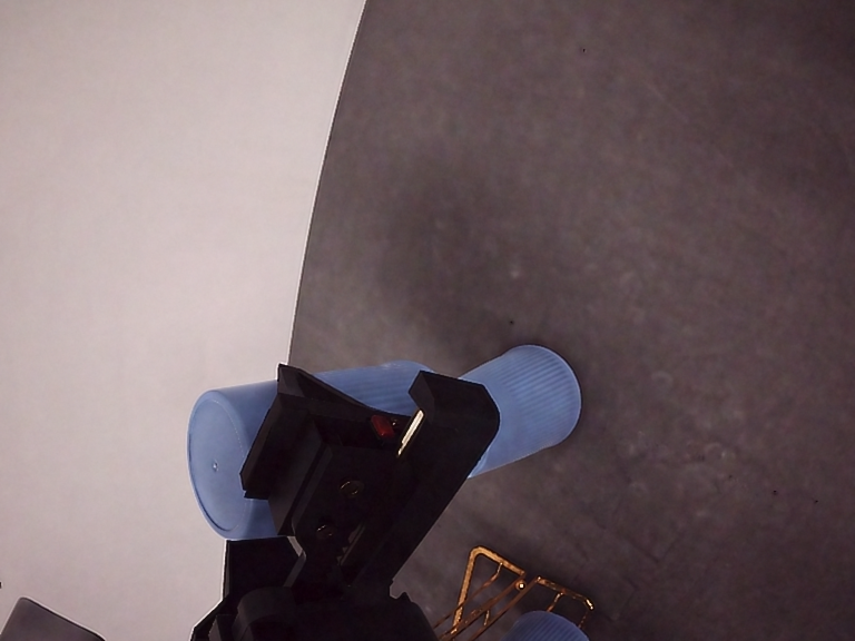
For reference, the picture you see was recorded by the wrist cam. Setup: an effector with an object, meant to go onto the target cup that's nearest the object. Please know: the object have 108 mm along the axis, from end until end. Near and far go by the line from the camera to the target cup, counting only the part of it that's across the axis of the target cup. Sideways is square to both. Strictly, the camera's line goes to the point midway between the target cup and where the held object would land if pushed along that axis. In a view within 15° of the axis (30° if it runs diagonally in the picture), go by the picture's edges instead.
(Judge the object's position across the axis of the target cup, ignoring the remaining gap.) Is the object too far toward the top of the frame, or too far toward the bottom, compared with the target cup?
Too far toward the top
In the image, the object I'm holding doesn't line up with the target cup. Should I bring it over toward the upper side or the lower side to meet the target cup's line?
lower
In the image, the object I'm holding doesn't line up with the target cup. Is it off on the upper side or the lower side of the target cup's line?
upper
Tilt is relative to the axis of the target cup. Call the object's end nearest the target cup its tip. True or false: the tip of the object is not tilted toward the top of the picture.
True
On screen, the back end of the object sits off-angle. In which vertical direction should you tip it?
Down
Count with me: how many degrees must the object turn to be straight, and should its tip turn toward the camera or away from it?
7.2 degrees, toward the camera.
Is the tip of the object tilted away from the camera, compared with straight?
Yes
